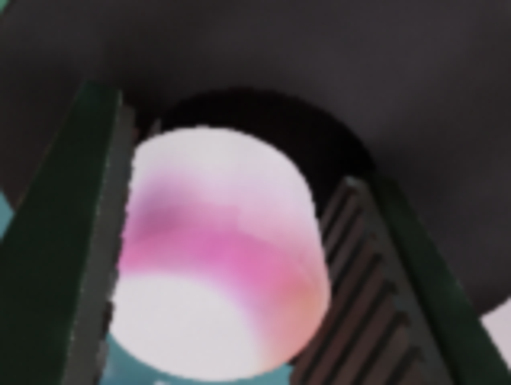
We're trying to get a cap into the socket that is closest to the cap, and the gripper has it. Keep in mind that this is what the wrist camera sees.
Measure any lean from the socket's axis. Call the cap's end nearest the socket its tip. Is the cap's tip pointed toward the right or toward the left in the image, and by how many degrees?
Toward the left, 9.4°
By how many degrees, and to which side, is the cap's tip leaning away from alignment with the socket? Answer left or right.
9.4 degrees, left
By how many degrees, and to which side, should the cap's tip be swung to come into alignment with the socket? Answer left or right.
9.4 degrees, right
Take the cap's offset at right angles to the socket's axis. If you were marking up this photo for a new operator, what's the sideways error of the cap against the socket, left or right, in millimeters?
Left, 5.5 mm
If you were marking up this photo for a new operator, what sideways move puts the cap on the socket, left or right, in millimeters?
Right, 5.5 mm
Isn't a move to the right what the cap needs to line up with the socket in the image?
Yes
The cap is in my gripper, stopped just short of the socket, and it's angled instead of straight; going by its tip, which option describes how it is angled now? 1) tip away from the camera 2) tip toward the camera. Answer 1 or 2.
1
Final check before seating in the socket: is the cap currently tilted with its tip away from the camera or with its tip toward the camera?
It is tilted with its tip 7.6° away from the camera.
